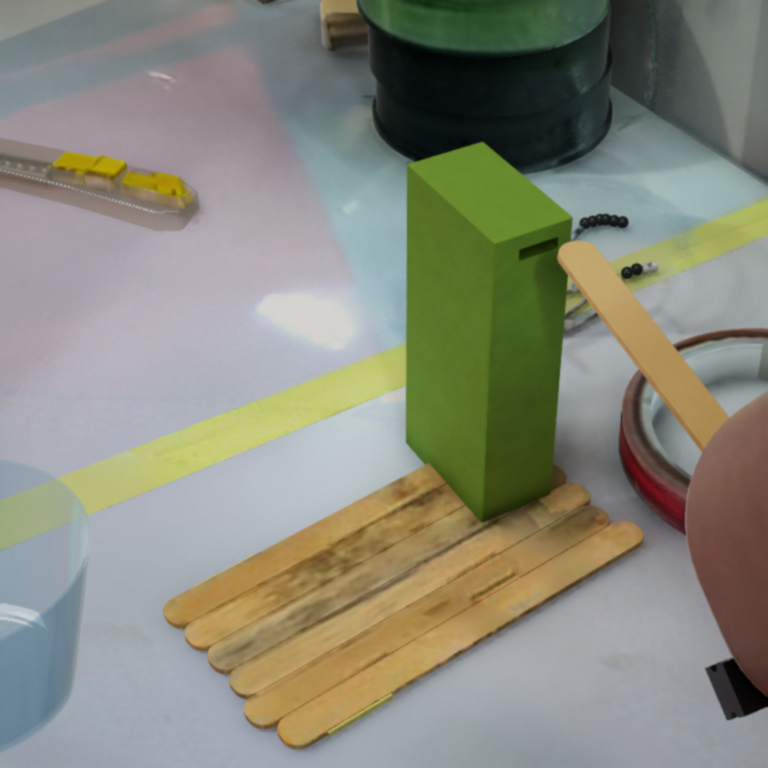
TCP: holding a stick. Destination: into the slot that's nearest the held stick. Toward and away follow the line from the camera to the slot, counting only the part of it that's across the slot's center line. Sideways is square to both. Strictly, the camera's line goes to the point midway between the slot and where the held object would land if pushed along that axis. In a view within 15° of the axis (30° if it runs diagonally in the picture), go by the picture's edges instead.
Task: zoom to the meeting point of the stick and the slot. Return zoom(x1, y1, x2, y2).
zoom(460, 90, 730, 360)
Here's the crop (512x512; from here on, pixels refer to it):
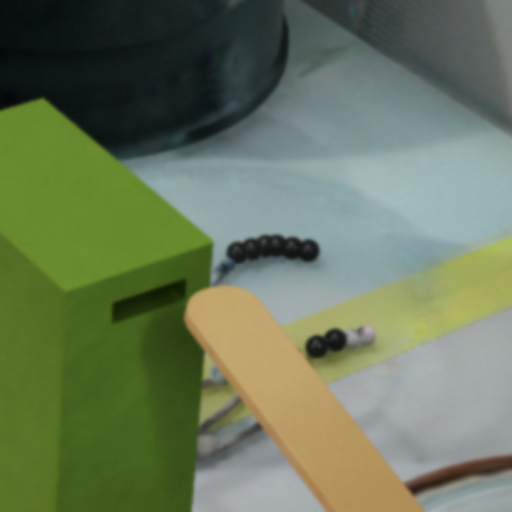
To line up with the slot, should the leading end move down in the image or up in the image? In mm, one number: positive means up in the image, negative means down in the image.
-5.4
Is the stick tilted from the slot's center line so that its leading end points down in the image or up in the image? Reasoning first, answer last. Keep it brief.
Leading end at (207, 292)
30 mm back along its center line: (340, 465)
If it were straight, that would be at (359, 423)
The difference has a component of 44.2 px down in the image
At about 8.97 px/mm, that's 44.2 / 8.97 = 4.9 mm
Its rear end leans asin(4.9 / 30) = 9° that way, so its leading end points up in the image
So: up
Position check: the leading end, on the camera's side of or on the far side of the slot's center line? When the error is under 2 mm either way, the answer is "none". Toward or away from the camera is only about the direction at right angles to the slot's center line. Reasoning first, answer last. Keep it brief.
Leading end at (207, 292), slot at (149, 301)
Gap along the axis ≈ 13.6 mm
Pushed straight in, it lands at (144, 238)
Its miss has a component of 44.8 px towards the camera
Scale that way ≈ 5.53 px/mm
Offset = 44.8 / 5.53 = 8.1 mm
So: camera's side
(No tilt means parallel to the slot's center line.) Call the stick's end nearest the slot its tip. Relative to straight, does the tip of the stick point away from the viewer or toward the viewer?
toward
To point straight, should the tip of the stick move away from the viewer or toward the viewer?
away
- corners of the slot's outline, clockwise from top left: (112, 302), (186, 277), (185, 299), (111, 324)
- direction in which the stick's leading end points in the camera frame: [-0.43, -0.70, 0.57]
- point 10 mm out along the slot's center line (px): (194, 341)
